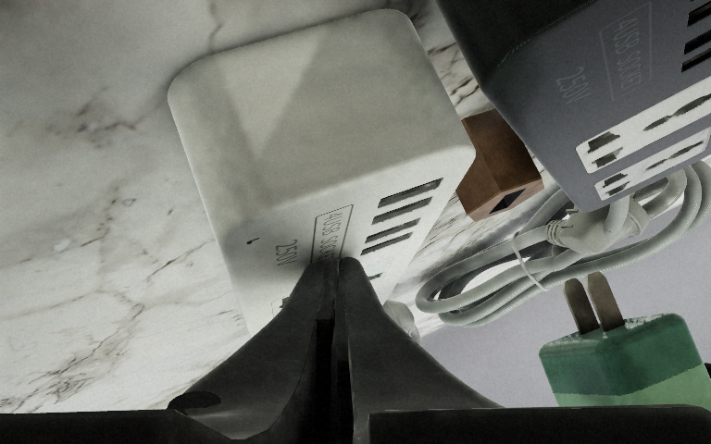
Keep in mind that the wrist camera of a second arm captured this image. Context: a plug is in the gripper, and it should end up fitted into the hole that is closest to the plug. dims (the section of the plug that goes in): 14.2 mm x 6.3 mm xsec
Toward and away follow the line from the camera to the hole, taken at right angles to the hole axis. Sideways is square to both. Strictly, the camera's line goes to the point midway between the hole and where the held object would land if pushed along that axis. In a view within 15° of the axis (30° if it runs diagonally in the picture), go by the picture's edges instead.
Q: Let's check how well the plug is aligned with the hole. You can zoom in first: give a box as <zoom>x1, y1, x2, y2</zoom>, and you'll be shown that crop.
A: <zoom>391, 124, 711, 444</zoom>
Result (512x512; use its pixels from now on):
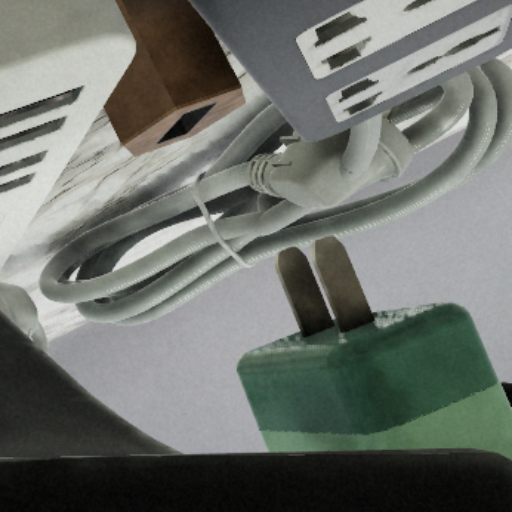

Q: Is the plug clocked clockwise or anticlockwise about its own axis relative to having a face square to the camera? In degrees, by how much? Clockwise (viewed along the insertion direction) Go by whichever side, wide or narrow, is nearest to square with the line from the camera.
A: 31° clockwise

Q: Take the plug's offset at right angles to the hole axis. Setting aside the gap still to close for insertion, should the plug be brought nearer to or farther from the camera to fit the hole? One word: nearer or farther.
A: nearer

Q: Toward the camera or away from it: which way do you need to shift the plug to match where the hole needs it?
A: Toward

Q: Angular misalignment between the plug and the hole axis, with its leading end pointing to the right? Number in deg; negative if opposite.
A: +5

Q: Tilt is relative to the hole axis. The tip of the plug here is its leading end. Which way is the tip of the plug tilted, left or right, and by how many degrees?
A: Right, 5 degrees

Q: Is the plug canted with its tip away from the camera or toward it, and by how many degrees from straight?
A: Tip toward the camera, 6°

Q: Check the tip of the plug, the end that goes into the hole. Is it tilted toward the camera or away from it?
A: Toward the camera

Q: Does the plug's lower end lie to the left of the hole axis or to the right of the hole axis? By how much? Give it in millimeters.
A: 8.8 mm right

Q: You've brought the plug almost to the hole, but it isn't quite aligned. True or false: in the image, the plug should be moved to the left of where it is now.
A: True

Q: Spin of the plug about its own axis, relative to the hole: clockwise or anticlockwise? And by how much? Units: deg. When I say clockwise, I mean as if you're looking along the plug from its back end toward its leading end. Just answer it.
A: 1° anticlockwise
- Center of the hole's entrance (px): [185, 124]
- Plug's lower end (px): [303, 243]
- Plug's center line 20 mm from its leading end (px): [346, 351]
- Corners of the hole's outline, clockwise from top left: [184, 113], [217, 102], [187, 133], [155, 144]
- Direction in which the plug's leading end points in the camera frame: [-0.33, -0.93, 0.16]
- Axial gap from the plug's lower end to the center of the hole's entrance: 28.1 mm
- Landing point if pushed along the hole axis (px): [231, 107]
